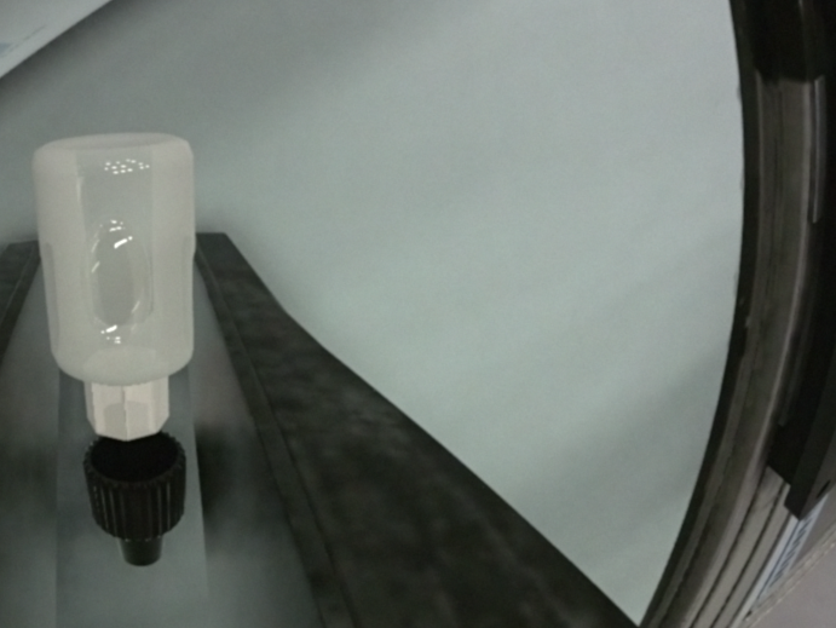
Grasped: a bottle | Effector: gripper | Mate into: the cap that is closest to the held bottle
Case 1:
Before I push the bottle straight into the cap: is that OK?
Yes. It's lined up and straight, so slide it straight in.
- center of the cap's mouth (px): (133, 454)
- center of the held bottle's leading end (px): (128, 416)
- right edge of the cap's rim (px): (177, 450)
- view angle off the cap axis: 52°
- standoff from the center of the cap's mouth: 6.9 mm
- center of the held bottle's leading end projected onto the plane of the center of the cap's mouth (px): (131, 452)
